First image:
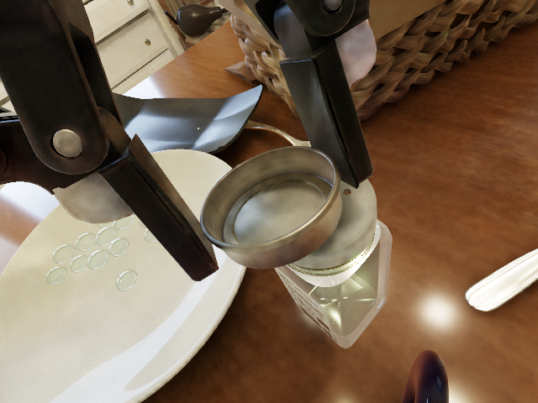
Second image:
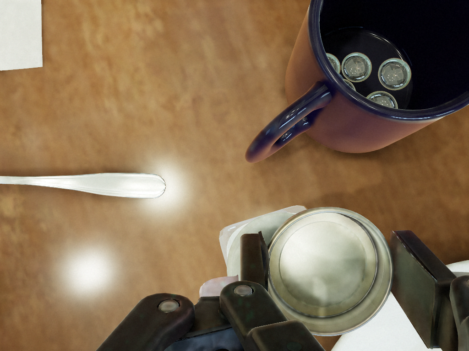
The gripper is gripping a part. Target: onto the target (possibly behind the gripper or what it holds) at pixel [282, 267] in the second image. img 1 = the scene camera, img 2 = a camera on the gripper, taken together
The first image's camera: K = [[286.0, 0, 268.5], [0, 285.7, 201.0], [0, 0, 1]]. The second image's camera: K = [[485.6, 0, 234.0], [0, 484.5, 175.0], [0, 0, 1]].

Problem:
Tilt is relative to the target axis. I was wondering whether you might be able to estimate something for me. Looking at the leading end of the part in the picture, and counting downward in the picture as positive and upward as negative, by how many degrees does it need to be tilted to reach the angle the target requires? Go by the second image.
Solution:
+11°

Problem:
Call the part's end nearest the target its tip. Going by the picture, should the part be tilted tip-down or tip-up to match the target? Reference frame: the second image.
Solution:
tip-down

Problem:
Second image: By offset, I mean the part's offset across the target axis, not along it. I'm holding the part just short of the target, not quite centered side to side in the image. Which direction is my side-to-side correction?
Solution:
Leftward.

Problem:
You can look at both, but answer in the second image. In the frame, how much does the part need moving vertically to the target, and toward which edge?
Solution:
2 mm, toward the bottom edge

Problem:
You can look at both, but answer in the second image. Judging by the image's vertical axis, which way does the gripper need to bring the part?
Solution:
Down
